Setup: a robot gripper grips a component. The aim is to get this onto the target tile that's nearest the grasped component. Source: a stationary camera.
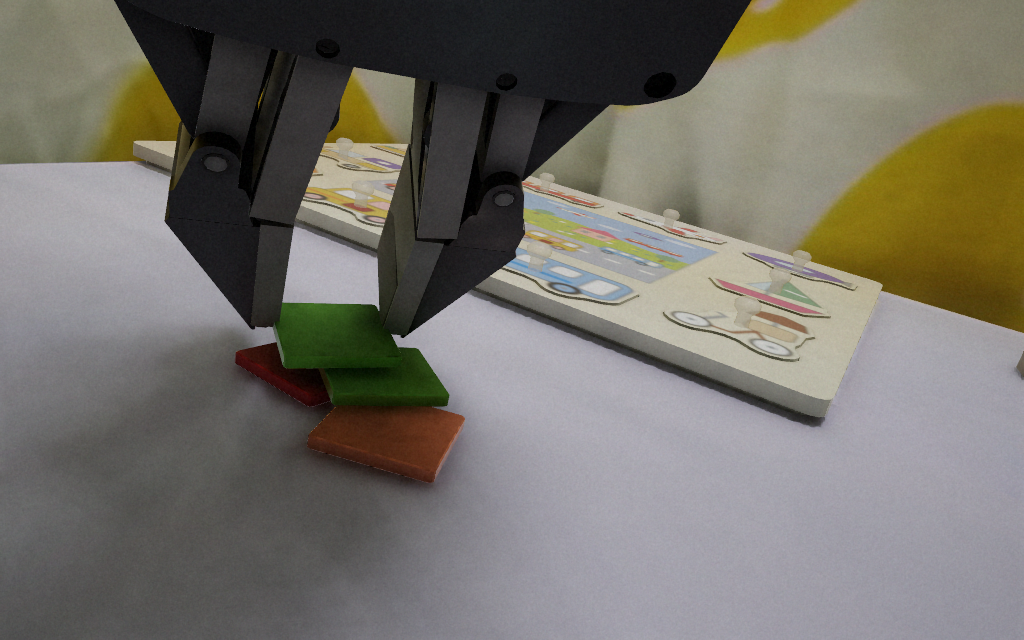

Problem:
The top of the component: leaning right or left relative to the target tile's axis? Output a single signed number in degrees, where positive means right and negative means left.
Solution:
-1

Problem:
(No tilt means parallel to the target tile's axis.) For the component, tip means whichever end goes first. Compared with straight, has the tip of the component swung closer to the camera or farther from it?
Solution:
farther

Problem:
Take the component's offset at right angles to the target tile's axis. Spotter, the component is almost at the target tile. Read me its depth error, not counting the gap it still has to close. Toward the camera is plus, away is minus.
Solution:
-6.3 mm

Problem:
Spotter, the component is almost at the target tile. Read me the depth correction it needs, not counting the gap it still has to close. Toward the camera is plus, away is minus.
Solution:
+6.3 mm

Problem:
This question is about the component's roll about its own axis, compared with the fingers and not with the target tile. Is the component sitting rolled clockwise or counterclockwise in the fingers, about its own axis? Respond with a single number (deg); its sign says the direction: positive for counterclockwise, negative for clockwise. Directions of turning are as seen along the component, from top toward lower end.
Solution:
7

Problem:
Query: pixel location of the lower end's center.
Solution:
(333, 339)

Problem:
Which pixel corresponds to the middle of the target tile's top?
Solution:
(380, 368)

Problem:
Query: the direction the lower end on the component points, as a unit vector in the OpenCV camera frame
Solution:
[-0.21, 0.88, 0.42]

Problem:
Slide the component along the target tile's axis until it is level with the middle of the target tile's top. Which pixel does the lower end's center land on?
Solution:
(331, 350)
